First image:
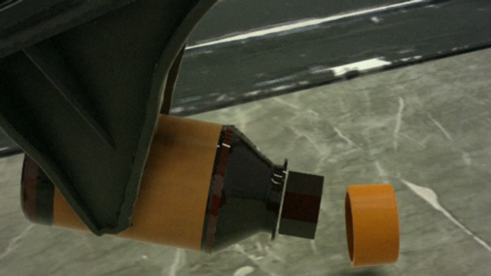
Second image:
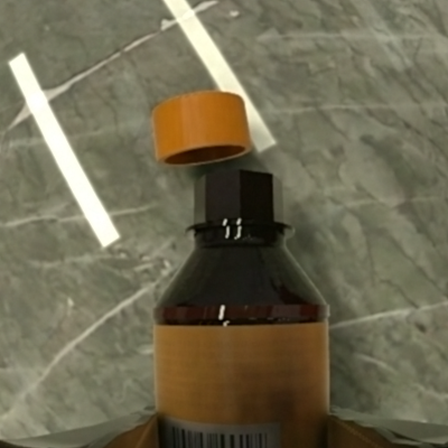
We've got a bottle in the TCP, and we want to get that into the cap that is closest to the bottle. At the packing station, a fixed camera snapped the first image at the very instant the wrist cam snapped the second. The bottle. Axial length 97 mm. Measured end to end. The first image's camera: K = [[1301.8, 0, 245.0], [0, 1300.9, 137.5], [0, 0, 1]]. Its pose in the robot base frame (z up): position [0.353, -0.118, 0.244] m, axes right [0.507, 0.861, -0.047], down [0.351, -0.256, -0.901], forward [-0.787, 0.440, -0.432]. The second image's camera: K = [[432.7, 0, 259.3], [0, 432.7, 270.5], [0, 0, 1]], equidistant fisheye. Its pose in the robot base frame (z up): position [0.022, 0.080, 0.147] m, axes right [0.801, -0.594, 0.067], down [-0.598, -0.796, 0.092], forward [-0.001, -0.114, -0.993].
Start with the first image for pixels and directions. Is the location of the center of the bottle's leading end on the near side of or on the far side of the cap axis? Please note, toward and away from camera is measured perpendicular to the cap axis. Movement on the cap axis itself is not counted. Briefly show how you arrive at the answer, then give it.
The first image: leading end at x=319, y=206, cap at x=349, y=226
The second image: leading end at x=238, y=182, cap at x=204, y=155
Let g be the gap along the axis, d the offset away from the first image's camera, and s the offset downward in the first image
s ≈ -7.3 mm
In the first image it looks 9.5 mm out along the axis: 1.0 g + 0.1 d = 9.5
In the second image it looks 7.6 mm across the axis (right is positive): -0.86 d + 0.52 s = 7.6
Solving: g = 10.8 mm, d = -13.3 mm
=> Near side
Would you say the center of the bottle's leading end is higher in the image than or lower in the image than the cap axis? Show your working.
Leading end at x=319, y=206, cap at x=349, y=226
Gap along the axis ≈ 10.9 mm
Pushed straight in, it lands at x=351, y=204
Its miss has a component of 21.7 px toward the top of the picture
Scale that way ≈ 2.96 px/mm
Offset = 21.7 / 2.96 = 7.3 mm
=> Higher
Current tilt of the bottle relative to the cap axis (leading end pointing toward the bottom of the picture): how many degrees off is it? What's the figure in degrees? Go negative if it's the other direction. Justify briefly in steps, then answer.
Leading end at x=319, y=206
50 mm back along its center line: x=172, y=180
If it were straight, that would be at x=169, y=216
The difference has a component of 35.3 px toward the top of the picture
At about 3.0 px/mm, that's 35.3 / 3.0 = 11.8 mm
Its tail end leans asin(11.8 / 50) = 14° that way, so its leading end points toward the bottom of the picture
=> 14
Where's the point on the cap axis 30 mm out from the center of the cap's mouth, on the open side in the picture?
x=262, y=231
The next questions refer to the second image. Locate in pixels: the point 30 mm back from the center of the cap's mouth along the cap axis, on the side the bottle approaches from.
x=220, y=256
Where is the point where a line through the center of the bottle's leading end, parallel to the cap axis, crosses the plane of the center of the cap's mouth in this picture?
x=232, y=142
